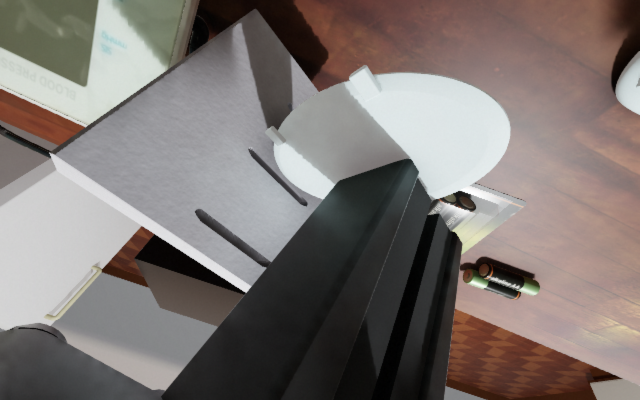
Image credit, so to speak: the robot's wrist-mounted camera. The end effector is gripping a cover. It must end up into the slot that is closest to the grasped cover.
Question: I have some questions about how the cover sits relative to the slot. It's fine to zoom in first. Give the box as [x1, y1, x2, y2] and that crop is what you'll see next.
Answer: [190, 0, 560, 370]
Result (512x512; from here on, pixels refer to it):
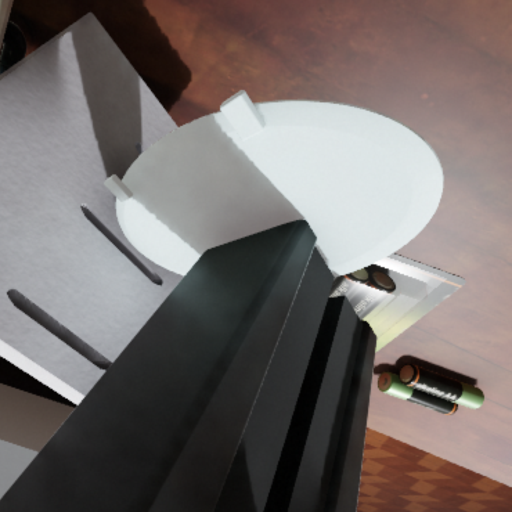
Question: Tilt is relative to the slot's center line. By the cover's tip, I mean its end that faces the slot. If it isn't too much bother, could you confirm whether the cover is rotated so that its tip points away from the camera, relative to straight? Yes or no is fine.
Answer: Yes
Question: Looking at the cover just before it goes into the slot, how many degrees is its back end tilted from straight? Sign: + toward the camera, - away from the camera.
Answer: +5°
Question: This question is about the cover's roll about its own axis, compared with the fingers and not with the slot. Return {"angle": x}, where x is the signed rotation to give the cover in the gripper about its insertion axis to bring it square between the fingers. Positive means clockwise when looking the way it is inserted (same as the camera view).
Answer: {"angle": 6}
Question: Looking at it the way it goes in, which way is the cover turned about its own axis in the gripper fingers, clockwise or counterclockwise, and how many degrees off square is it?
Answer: 6° counterclockwise
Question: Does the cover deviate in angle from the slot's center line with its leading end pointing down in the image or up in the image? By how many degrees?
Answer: Up, 1°
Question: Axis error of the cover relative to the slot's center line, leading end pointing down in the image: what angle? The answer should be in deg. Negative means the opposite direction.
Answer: -1
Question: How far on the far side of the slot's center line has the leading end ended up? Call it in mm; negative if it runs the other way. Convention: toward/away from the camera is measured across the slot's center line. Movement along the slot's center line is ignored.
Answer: 2.4
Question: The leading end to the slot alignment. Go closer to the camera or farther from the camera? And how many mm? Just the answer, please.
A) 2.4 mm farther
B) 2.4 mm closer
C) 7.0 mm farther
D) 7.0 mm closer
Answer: B
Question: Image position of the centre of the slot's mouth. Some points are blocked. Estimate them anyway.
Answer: x=124, y=248
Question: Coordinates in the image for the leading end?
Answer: x=135, y=246
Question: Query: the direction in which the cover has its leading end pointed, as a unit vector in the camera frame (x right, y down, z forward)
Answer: [-0.60, 0.07, 0.80]
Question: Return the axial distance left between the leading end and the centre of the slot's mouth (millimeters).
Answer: 1.8 mm
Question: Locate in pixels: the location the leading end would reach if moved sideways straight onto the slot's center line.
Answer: x=128, y=247
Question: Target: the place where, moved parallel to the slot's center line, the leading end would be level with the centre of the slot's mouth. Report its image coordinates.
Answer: x=131, y=247
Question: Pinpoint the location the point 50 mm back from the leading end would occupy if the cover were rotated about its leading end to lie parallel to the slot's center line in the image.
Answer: x=309, y=189
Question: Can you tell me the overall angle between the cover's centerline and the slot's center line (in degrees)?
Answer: 5°
